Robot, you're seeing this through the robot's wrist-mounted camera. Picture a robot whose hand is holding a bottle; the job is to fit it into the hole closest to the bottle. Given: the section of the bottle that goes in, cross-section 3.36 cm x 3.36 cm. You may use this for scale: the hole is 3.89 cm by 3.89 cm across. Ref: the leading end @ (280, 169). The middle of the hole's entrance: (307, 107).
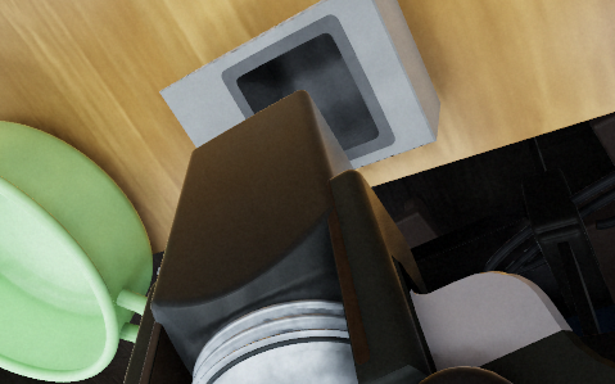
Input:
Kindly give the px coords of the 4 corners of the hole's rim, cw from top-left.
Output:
(233, 79), (329, 29), (382, 136), (288, 171)
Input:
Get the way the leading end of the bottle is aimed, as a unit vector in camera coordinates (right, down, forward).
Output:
[-0.14, -0.52, 0.84]
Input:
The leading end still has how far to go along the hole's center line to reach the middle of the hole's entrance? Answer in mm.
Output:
42.8 mm
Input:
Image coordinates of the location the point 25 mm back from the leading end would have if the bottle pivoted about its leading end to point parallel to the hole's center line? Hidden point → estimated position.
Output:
(240, 224)
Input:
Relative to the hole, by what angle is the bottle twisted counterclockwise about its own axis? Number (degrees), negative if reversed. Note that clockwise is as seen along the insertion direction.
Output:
0
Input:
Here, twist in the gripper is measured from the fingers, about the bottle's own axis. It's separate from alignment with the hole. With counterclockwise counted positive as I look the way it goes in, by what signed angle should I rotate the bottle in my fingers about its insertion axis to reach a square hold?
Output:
3°
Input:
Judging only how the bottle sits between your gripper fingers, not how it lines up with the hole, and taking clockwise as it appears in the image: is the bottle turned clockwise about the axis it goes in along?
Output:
Yes
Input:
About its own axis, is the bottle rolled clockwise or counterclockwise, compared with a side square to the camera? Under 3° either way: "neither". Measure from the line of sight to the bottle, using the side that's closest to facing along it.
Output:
counterclockwise
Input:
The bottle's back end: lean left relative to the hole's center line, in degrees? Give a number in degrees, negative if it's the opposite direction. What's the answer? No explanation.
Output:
-23
